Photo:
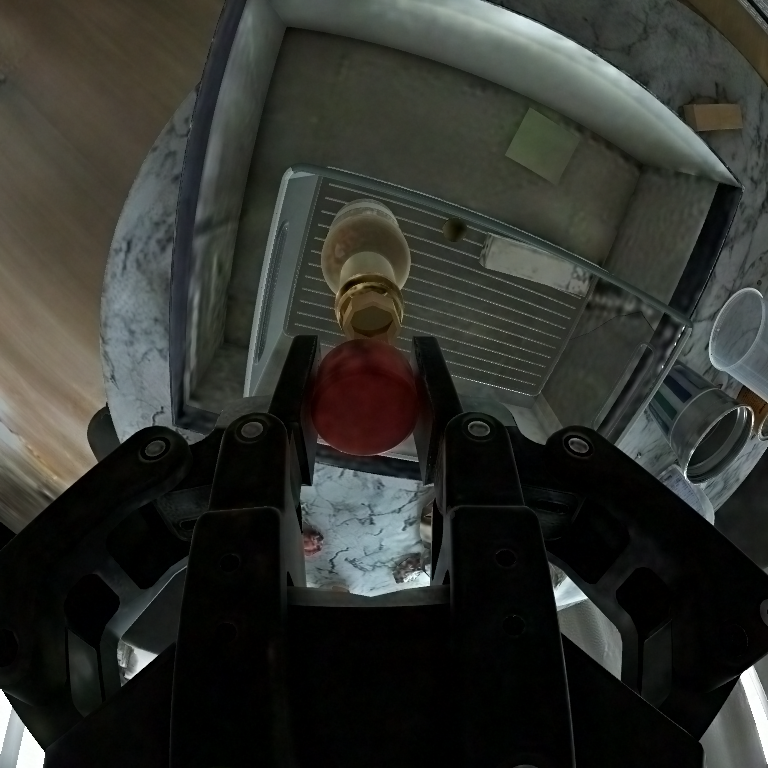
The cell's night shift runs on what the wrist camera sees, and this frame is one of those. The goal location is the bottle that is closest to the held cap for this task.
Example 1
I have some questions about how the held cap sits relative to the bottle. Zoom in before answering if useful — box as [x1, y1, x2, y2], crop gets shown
[240, 240, 490, 490]
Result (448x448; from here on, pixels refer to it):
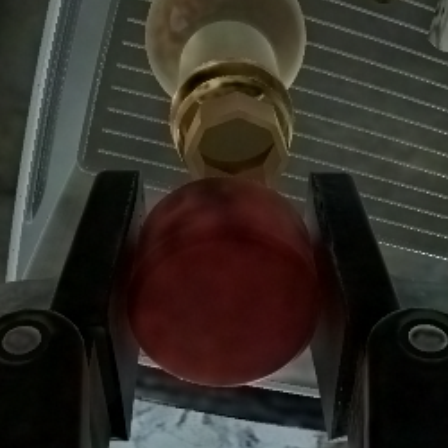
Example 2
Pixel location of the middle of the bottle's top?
(236, 159)
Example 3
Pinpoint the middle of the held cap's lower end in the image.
(224, 256)
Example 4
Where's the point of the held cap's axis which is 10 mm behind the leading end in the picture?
(225, 298)
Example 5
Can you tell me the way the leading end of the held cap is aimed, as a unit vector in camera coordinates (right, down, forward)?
[-0.06, -0.54, 0.84]
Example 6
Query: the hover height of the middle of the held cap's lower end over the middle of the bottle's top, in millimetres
37.1 mm
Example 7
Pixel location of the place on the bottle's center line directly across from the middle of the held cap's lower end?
(244, 271)
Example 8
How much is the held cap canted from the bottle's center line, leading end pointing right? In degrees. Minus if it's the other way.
0
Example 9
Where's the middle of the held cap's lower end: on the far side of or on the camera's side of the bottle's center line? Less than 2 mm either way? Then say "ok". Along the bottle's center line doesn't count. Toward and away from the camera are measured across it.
camera's side
